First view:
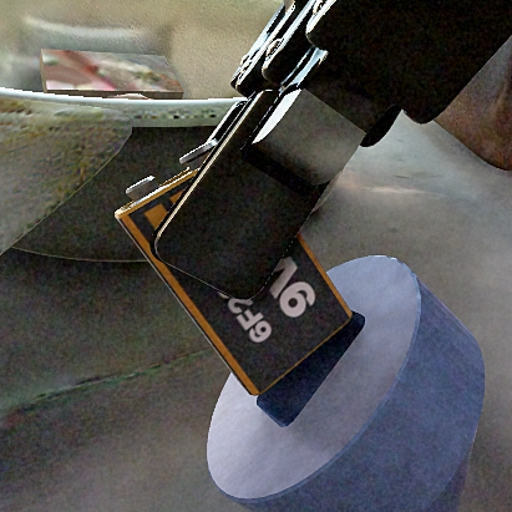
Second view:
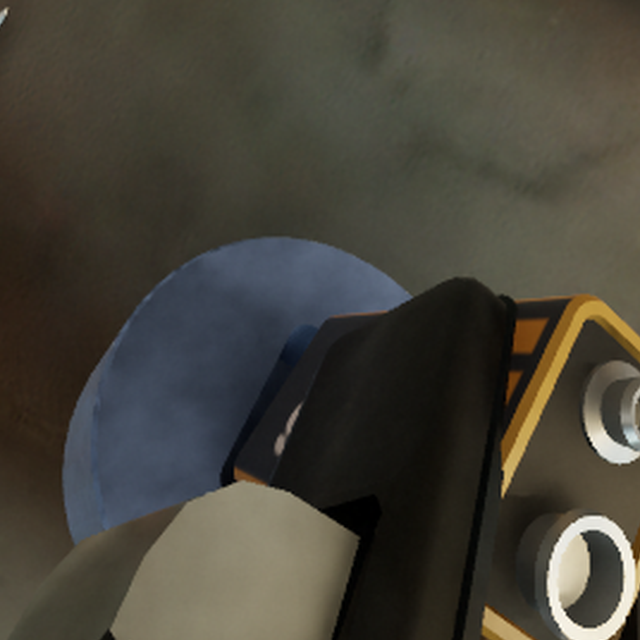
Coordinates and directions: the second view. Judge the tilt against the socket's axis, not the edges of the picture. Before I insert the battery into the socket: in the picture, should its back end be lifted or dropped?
Lifted

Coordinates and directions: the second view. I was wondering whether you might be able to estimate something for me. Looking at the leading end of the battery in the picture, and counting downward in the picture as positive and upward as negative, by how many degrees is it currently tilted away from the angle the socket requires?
-15°

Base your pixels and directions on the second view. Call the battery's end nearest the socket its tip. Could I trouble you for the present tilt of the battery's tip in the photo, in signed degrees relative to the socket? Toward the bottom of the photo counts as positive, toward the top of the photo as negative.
-15°

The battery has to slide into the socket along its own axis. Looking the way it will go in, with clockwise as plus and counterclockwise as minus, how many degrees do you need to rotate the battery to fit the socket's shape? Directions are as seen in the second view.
-3°

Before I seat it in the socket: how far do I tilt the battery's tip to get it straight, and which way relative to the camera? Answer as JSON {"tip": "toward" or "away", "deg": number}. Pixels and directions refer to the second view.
{"tip": "toward", "deg": 6}

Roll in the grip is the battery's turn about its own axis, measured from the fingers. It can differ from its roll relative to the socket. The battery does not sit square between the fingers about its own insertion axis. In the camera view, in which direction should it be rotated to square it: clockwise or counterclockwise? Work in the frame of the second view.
Clockwise

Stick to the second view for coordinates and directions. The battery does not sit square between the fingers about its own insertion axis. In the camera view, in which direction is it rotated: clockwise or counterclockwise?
Counterclockwise
